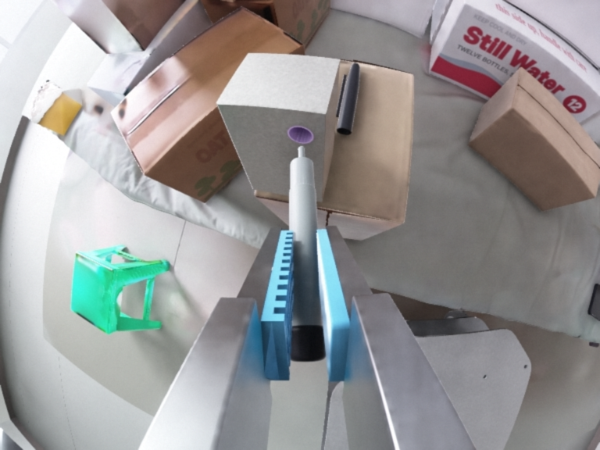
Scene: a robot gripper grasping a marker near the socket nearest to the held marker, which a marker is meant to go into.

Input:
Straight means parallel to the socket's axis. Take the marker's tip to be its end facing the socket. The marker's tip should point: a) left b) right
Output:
b

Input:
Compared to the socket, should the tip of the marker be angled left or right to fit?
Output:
Right.

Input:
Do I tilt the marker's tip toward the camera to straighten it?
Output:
Yes.

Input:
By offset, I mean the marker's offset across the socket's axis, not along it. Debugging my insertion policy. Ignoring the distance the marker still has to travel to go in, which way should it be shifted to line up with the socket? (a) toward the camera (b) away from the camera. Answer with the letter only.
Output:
b

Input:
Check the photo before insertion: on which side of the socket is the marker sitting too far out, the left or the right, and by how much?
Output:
The right, 1.9 mm

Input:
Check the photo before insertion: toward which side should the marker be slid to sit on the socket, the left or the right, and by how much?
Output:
The left, 1.9 mm

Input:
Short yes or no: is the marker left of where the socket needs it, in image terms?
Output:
No
